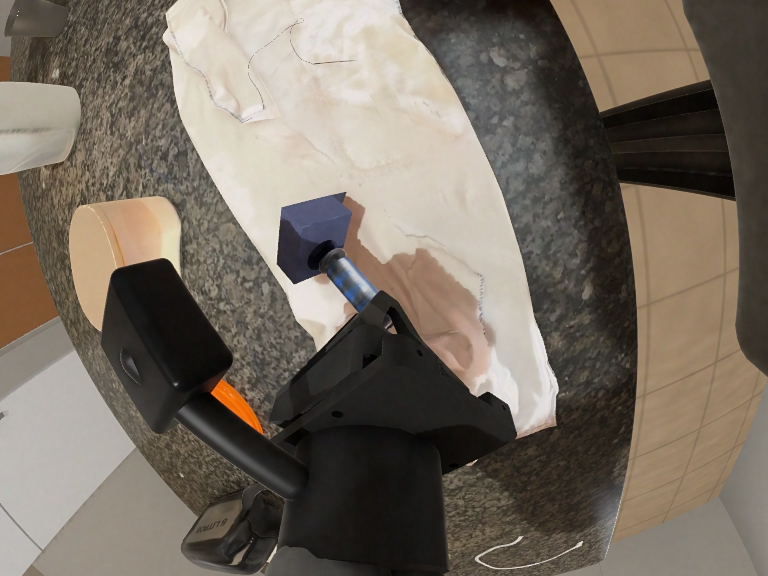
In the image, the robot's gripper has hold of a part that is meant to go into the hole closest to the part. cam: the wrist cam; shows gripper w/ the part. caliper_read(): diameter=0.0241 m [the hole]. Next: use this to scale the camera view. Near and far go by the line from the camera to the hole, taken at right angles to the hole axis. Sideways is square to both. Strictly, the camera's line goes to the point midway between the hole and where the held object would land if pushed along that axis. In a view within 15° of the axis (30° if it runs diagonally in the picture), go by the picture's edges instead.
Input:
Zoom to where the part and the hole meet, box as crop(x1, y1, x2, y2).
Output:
crop(290, 190, 430, 330)
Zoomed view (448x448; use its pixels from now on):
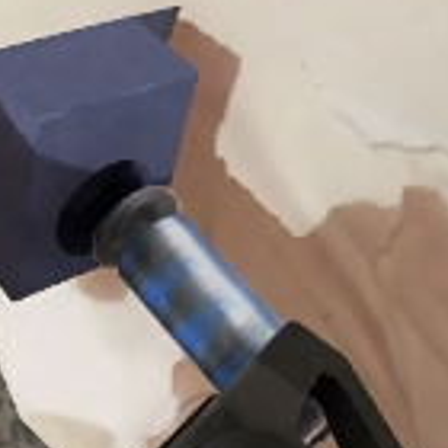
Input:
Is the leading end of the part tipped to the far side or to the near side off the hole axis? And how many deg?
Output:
near side, 8.9 degrees
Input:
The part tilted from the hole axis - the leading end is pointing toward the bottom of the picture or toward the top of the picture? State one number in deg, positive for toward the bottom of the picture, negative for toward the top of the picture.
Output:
-3.7
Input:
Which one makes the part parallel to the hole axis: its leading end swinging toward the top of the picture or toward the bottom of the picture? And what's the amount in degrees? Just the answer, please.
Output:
down, 3.7 degrees
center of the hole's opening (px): (104, 208)
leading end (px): (129, 220)
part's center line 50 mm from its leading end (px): (290, 403)
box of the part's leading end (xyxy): [89, 182, 169, 255]
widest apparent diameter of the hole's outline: 119 px
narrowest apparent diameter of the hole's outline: 66 px
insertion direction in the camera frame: [-0.67, -0.64, 0.38]
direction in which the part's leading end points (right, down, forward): [-0.66, -0.72, 0.23]
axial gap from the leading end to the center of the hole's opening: 4.8 mm
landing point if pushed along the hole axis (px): (115, 206)
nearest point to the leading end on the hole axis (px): (118, 223)
